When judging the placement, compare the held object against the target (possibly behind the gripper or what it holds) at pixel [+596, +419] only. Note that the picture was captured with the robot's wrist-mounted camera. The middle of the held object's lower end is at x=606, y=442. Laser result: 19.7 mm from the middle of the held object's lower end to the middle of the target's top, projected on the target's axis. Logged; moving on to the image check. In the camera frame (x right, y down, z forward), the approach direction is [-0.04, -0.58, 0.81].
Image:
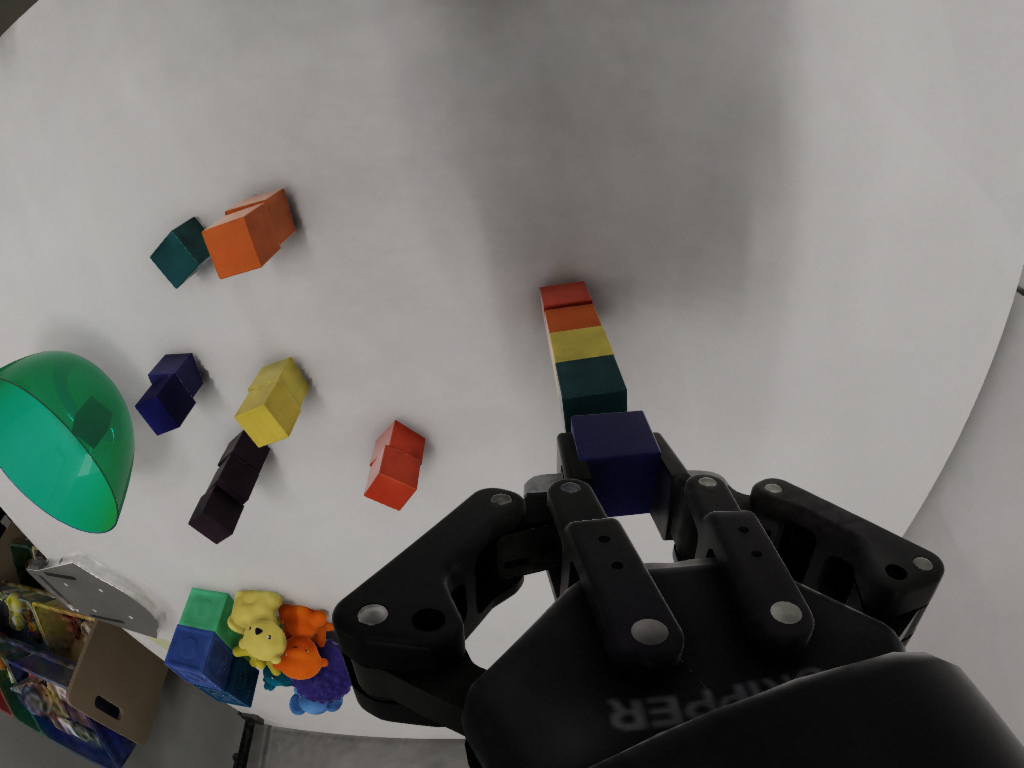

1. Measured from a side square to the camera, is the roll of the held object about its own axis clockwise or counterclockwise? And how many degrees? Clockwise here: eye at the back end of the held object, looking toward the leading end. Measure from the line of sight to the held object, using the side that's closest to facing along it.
14° clockwise

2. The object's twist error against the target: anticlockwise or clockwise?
The twist error is clockwise.

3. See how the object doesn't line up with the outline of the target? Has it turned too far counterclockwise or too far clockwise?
clockwise

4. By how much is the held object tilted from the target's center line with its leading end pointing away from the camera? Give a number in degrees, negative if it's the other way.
8

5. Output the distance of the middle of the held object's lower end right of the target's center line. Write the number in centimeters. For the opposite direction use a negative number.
0.14

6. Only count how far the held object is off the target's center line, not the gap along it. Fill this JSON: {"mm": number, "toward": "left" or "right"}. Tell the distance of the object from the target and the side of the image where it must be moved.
{"mm": 1.4, "toward": "left"}

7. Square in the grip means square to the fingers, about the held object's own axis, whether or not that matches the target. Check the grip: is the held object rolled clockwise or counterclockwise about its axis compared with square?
Counterclockwise

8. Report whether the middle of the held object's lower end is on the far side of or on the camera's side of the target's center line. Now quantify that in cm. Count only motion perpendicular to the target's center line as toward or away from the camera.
0.54 cm to the camera's side

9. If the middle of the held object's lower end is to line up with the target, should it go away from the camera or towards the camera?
Away

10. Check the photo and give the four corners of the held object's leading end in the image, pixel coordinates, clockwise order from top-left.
x=570, y=414, x=643, y=409, x=639, y=467, x=571, y=473

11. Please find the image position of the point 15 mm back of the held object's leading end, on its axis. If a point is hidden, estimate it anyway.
x=613, y=468

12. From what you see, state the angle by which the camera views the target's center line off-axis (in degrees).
41

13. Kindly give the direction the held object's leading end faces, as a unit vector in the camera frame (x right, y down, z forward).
[0.00, -0.47, 0.88]

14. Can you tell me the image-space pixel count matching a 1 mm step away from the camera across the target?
1.9

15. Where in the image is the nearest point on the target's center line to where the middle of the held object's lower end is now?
x=605, y=453

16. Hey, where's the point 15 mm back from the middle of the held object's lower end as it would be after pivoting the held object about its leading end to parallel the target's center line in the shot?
x=614, y=472

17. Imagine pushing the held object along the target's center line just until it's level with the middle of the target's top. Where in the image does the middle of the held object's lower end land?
x=597, y=408

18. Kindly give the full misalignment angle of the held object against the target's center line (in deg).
8
